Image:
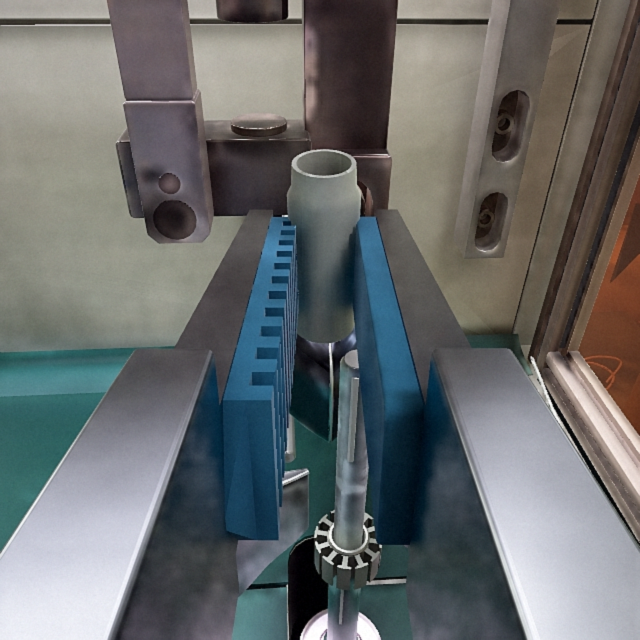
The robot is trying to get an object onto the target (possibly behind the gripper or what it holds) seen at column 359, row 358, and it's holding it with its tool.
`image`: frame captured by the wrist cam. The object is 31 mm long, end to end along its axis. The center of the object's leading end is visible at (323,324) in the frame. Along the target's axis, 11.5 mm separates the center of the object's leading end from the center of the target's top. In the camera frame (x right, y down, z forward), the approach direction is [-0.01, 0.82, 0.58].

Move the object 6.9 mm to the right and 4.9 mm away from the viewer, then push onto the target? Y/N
No. Tilt the object's upper end 6° away from the viewer, pivoting on its lower end. Then make that move, and guide it straight on.
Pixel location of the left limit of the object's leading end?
(292,323)
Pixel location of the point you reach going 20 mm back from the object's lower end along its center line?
(323,226)
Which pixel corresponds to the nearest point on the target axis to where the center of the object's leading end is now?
(362,310)
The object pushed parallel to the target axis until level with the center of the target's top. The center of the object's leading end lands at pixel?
(322,373)
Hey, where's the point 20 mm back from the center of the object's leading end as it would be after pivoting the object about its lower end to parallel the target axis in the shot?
(325,220)
